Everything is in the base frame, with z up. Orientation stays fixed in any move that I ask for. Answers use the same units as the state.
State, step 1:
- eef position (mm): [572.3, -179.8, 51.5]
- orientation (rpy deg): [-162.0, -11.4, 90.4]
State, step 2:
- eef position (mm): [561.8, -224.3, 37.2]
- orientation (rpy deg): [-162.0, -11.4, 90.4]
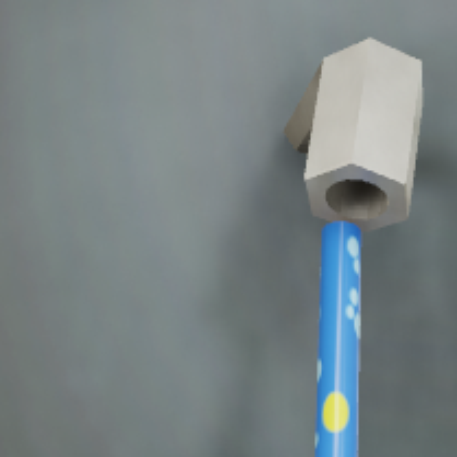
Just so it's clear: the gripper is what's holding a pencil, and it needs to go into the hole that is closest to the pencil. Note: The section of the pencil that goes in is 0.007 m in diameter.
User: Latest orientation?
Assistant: [-162.0, -11.4, 90.4]

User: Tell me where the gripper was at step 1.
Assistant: [572.3, -179.8, 51.5]
